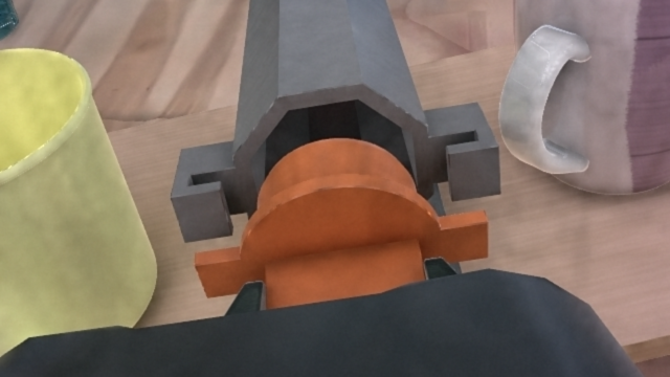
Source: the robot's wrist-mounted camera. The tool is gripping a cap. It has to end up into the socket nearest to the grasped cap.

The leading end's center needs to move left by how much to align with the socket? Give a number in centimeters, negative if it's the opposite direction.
-0.03
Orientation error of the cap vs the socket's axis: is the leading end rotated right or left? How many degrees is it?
0 deg
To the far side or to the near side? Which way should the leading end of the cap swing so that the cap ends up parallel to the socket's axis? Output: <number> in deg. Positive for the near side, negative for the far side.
-10
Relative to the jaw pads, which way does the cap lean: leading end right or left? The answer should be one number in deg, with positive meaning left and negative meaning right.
0
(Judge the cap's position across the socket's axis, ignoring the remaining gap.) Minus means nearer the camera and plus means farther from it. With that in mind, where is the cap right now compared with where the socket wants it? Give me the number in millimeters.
+1.9 mm
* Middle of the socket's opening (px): [335, 176]
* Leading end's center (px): [336, 194]
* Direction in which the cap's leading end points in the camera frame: [-0.07, -0.68, 0.73]
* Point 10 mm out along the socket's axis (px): [338, 198]
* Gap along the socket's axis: 0.52 cm
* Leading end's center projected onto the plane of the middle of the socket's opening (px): [335, 183]
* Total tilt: 10 deg
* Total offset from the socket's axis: 0.20 cm
